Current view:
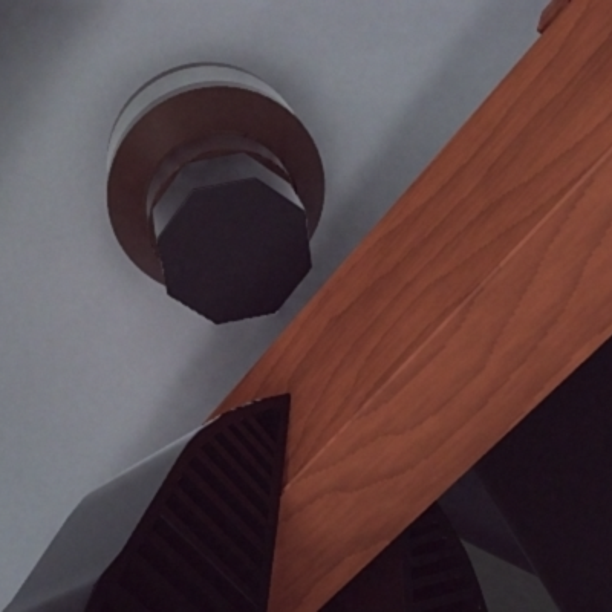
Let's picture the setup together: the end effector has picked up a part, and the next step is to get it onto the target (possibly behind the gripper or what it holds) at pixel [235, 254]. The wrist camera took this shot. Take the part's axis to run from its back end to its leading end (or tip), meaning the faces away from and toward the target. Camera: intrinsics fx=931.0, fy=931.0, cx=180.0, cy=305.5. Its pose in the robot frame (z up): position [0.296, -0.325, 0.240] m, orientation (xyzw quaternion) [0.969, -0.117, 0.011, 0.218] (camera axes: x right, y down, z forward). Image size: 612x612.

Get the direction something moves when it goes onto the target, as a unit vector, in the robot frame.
[0.00, 0.00, -1.00]

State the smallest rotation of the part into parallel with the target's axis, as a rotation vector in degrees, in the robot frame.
[-10, -2, 0]

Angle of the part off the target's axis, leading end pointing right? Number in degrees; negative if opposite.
-1

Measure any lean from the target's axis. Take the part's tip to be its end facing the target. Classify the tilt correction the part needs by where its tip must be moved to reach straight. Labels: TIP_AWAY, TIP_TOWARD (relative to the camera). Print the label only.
TIP_AWAY

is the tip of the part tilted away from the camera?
no

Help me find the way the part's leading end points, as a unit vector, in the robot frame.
[-0.03, 0.17, -0.99]

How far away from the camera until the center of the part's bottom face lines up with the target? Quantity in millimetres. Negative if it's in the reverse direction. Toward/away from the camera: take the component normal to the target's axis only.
-6.3

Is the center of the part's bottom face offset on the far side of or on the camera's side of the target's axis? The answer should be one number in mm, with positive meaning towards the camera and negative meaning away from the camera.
-6.3

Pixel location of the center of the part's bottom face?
x=249, y=364

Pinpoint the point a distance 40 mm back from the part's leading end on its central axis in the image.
x=306, y=542

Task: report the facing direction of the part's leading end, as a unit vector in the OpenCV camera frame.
[-0.14, -0.55, 0.82]

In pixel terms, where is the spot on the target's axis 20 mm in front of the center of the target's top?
x=249, y=295

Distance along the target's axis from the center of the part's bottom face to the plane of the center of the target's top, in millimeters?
32.8 mm

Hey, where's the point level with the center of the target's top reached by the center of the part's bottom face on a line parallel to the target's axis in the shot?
x=226, y=287

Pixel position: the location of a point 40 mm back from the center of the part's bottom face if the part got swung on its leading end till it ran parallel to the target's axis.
x=290, y=508
